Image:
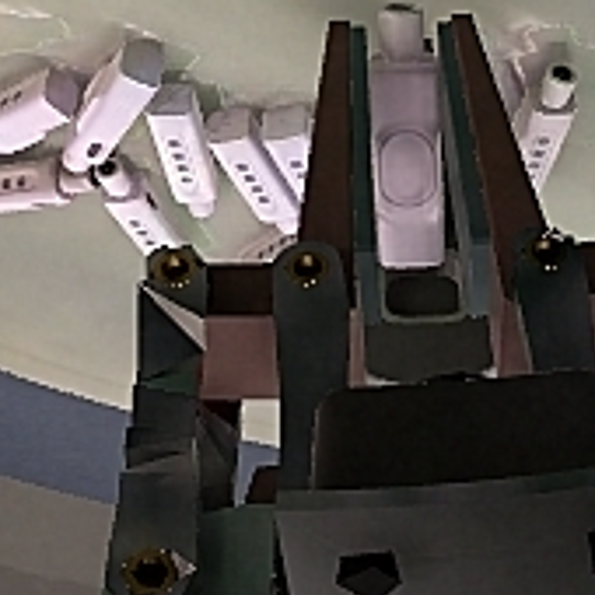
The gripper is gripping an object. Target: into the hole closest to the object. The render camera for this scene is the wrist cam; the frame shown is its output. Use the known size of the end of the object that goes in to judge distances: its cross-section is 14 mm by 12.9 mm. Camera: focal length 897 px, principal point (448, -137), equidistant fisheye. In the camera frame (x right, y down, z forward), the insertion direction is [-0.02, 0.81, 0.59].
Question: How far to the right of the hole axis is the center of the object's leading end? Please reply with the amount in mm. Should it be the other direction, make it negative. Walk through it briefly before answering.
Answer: Leading end at (412, 254), hole at (423, 285)
Gap along the axis ≈ 4.7 mm
Pushed straight in, it lands at (412, 264)
Its miss has a component of 10.5 px to the left
Scale that way ≈ 4.57 px/mm
Offset = 10.5 / 4.57 = 2.3 mm
Final answer: -2.3
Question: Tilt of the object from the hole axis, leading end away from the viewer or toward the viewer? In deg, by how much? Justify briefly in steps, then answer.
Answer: Leading end at (412, 254)
50 mm back along its center line: (401, 39)
If it were straight, that would be at (408, 115)
The difference has a component of 97.0 px away from the viewer
At about 4.03 px/mm, that's 97.0 / 4.03 = 24.1 mm
Its back end leans asin(24.1 / 50) = 29° that way, so its leading end points toward the viewer
Final answer: 29° toward
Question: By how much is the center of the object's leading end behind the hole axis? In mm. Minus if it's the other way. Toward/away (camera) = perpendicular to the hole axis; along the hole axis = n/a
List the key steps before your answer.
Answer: Leading end at (412, 254), hole at (423, 285)
Gap along the axis ≈ 4.7 mm
Pushed straight in, it lands at (412, 264)
Its miss has a component of 21.7 px away from the viewer
Scale that way ≈ 3.9 px/mm
Offset = 21.7 / 3.9 = 5.6 mm
Final answer: 5.6
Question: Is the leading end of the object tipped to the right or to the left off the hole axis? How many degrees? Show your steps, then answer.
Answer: Leading end at (412, 254)
50 mm back along its center line: (401, 39)
If it were straight, that would be at (408, 115)
The difference has a component of 7.4 px to the left
At about 5.36 px/mm, that's 7.4 / 5.36 = 1.4 mm
Its back end leans asin(1.4 / 50) = 2° that way, so its leading end points to the right
Final answer: 2° right
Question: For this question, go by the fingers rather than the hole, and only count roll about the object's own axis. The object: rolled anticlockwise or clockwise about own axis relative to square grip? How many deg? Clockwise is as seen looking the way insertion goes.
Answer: 3° clockwise
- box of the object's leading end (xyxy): [379, 238, 444, 270]
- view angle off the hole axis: 27°
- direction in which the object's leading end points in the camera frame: [0.03, 0.99, 0.12]
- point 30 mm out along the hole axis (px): (422, 215)
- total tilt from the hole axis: 29°
